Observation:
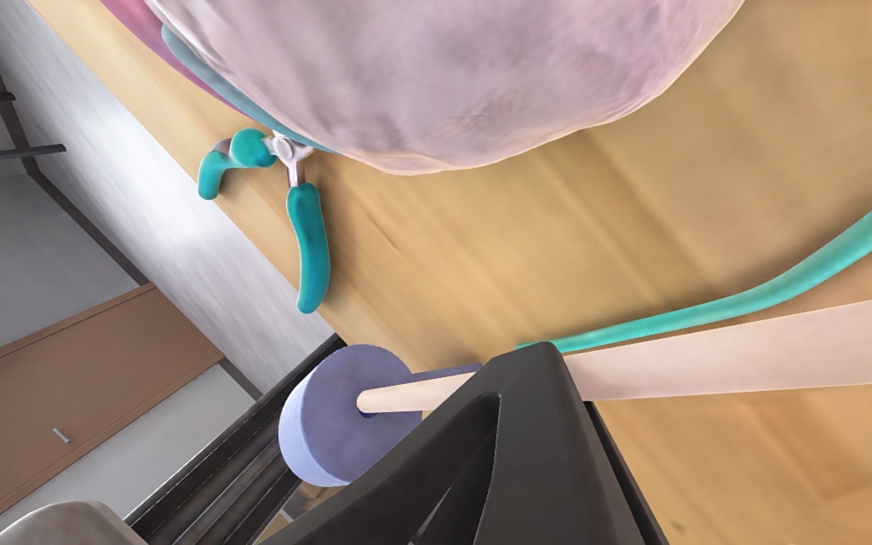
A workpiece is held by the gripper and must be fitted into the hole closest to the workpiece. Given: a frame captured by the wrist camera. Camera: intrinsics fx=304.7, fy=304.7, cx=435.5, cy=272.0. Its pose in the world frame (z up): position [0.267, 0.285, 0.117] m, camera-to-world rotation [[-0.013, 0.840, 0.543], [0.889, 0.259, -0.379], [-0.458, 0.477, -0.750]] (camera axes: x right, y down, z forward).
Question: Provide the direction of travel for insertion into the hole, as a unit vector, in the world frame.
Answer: [0.78, -0.62, 0.00]
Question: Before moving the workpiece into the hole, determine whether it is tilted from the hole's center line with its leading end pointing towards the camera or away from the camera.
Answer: Away
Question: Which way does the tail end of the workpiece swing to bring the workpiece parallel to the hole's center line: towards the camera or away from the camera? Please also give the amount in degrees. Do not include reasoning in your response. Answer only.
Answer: Away, 1.7°
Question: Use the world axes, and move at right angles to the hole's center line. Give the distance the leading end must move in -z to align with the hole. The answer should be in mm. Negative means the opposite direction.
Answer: 5
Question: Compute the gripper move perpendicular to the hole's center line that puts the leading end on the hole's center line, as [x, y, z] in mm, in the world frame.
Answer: [2.8, 3.6, -4.8]
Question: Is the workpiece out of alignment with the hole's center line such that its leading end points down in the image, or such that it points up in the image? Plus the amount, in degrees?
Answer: Up, 8.8°
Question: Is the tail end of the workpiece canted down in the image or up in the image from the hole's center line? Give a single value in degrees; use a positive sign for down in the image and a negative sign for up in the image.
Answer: 8.8
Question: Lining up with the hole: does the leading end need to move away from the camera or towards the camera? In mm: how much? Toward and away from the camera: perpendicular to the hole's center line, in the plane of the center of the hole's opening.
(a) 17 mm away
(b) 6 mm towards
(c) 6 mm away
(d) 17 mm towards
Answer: c
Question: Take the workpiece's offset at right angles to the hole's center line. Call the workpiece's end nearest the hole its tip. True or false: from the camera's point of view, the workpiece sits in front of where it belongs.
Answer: True
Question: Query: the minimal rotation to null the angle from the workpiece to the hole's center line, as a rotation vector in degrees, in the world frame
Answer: [-3, -4, 7]
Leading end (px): (363,401)
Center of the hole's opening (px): (368,405)
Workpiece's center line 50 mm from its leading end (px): (446,391)
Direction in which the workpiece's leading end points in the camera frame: [-0.60, 0.36, 0.71]
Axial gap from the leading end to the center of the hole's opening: 10 mm
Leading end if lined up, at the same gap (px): (379,400)
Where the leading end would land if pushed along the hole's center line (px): (353,407)
